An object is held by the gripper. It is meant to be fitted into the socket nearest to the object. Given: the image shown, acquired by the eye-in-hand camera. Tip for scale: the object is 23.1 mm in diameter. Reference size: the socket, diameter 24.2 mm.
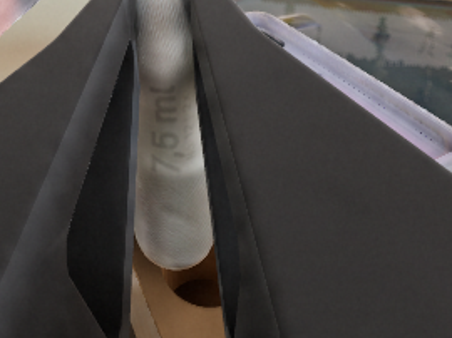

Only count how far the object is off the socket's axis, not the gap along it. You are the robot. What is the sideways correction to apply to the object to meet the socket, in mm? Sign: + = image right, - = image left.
+8.1 mm
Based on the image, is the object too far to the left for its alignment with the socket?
Yes
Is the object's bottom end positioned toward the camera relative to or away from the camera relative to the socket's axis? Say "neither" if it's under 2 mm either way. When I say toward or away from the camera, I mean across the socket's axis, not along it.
away
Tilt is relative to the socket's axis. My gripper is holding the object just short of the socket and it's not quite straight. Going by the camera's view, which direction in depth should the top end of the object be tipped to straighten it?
Away from the camera
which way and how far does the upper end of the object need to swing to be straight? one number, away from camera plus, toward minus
+6.5°
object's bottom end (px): (175, 236)
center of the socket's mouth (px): (205, 263)
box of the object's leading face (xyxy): [138, 203, 212, 272]
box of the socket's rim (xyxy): [160, 225, 251, 307]
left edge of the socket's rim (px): (160, 261)
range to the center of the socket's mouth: 14.7 cm
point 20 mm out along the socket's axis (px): (205, 211)
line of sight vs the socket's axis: 35.1°
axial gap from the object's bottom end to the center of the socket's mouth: 1.3 mm
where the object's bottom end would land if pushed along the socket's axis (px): (175, 239)
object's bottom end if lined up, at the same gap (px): (205, 259)
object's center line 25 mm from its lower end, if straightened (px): (172, 171)
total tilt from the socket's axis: 6.6°
